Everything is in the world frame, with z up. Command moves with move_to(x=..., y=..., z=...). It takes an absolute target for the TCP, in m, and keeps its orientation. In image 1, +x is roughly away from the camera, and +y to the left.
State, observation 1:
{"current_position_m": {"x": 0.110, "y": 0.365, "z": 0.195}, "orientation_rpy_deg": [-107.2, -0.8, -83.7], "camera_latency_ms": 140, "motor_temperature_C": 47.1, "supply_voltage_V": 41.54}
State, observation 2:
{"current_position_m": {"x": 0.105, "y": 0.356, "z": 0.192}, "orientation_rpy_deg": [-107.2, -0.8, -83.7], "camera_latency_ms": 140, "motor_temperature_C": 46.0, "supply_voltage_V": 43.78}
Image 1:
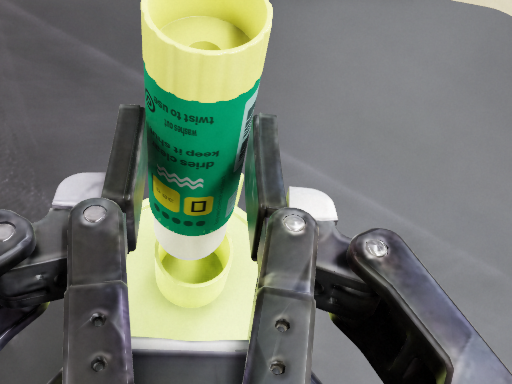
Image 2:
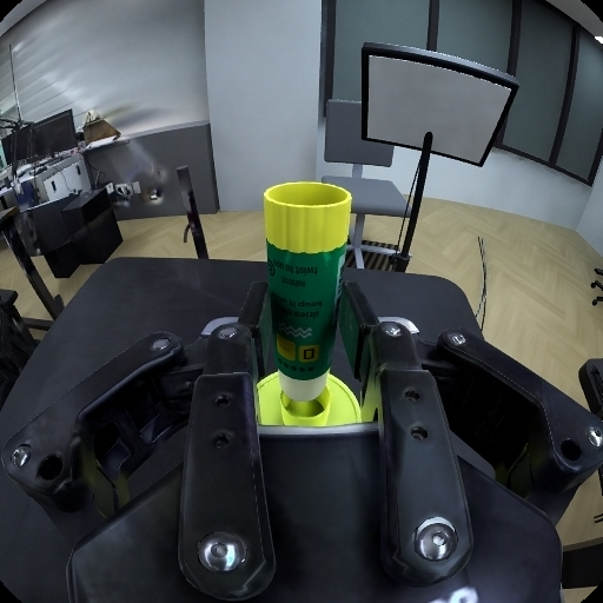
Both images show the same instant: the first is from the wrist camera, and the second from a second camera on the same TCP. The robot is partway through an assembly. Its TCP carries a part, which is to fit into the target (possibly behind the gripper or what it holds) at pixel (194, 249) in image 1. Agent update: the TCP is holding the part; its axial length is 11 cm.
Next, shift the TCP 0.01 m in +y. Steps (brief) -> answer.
Now at {"x": 0.105, "y": 0.356, "z": 0.192}
Move by {"x": 0.000, "y": 0.010, "z": 0.000}
x: 0.105 + 0.000 = 0.105
y: 0.356 + 0.010 = 0.366
z: 0.192 + 0.000 = 0.192
Answer: move_to(x=0.105, y=0.366, z=0.192)

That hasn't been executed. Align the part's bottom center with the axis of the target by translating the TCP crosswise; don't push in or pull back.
move_to(x=0.100, y=0.353, z=0.192)
